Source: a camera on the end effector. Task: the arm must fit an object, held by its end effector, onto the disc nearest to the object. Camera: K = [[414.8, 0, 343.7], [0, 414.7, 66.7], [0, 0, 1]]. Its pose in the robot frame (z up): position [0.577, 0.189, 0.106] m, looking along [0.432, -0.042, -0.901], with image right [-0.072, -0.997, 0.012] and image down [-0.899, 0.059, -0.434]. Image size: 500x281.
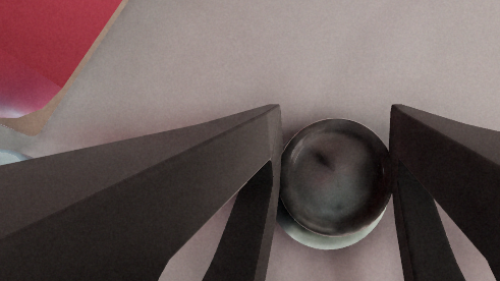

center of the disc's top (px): (328, 181)
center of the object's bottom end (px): (335, 175)
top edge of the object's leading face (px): (336, 121)
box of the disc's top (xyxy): [267, 123, 389, 247]
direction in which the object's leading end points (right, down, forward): [0.00, 0.47, 0.88]
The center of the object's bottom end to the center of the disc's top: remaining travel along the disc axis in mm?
Can't tell exactly from nearly end-on: roughly 0 to 6 mm. A side view would help.
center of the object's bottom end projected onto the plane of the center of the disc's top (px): (336, 178)
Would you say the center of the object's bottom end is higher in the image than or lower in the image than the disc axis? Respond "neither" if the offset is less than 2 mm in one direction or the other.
neither
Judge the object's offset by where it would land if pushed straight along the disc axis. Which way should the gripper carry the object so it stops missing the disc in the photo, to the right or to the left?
It should carry it to the left.
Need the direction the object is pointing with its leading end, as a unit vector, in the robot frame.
[-0.04, -0.01, -1.00]
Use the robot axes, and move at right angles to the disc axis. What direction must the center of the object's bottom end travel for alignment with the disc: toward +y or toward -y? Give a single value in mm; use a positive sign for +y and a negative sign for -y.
2
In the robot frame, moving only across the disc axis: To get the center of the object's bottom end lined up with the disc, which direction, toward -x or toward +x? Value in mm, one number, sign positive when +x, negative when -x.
-1
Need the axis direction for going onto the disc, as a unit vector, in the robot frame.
[0.00, 0.00, -1.00]
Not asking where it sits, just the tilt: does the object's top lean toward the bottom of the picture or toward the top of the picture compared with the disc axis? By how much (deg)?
up, 2 deg
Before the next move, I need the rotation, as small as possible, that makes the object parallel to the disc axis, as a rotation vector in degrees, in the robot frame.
[0, -2, 0]
